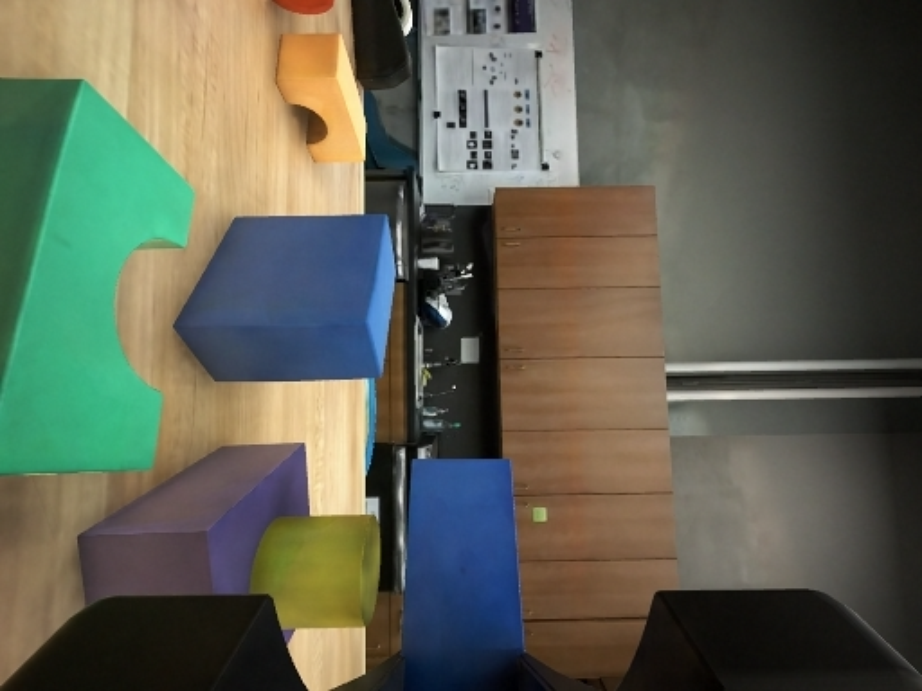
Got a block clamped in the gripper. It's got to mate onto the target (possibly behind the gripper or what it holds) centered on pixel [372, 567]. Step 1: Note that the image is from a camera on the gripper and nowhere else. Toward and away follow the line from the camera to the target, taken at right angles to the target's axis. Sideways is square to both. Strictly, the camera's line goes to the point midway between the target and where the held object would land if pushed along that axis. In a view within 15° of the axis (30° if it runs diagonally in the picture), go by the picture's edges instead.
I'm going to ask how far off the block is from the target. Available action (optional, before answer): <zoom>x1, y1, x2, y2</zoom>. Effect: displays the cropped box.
<zoom>270, 311, 650, 691</zoom>
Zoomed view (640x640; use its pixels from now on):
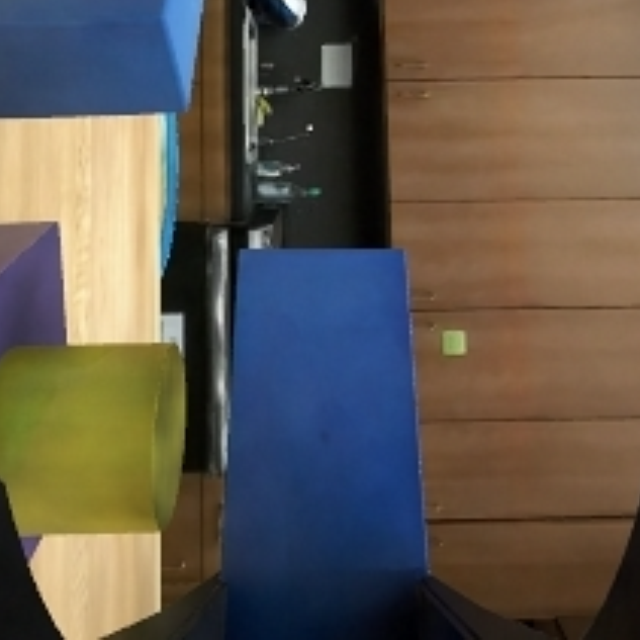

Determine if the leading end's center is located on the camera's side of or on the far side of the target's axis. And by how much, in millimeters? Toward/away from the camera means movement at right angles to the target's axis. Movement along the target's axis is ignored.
Hard to tell from this view: probably between 3.0 mm to the camera's side and 12.0 mm to the far side. I'd look again from closer, or from another side.

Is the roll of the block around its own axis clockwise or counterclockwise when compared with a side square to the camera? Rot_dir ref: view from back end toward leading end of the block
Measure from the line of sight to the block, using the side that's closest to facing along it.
Clockwise

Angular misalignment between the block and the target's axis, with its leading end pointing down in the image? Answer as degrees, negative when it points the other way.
-1

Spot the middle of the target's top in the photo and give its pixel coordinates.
[171, 431]

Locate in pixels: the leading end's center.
[243, 456]

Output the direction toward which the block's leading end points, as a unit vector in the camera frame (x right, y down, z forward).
[-1.00, 0.00, -0.01]

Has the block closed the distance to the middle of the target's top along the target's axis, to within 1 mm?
No

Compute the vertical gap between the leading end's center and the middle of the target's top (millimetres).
16.0 mm

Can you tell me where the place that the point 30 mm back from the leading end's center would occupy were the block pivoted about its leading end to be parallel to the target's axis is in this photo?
[372, 453]

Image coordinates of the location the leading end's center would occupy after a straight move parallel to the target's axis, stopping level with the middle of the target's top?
[174, 458]

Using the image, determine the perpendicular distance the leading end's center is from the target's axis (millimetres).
7.8 mm
